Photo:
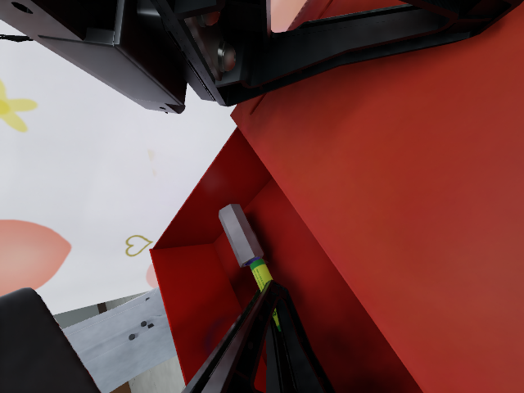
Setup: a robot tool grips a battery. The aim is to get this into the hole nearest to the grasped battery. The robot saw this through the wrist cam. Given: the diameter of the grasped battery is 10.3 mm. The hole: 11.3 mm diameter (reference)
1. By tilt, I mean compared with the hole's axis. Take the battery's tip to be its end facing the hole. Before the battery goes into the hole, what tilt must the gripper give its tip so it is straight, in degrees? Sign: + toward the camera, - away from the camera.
+7°
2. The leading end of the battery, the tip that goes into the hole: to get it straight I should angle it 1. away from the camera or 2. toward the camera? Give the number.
2
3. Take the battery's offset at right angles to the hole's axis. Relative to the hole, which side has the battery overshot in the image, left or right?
Right
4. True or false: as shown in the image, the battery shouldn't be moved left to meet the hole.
False
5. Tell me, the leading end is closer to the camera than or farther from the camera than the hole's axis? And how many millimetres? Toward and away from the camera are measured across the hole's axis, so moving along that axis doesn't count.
Hard to tell from this view: somewhere between 10.0 mm closer and 3.0 mm farther. I'd look again from closer, or from another side.
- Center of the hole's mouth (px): (252, 261)
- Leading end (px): (255, 261)
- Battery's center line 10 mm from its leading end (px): (262, 274)
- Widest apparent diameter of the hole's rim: 16 px
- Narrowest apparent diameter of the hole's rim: 4 px
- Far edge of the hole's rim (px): (253, 262)
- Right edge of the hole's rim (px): (259, 257)
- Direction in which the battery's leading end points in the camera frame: [-0.43, -0.72, 0.54]
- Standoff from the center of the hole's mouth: 1.5 mm
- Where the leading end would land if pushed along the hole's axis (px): (254, 259)
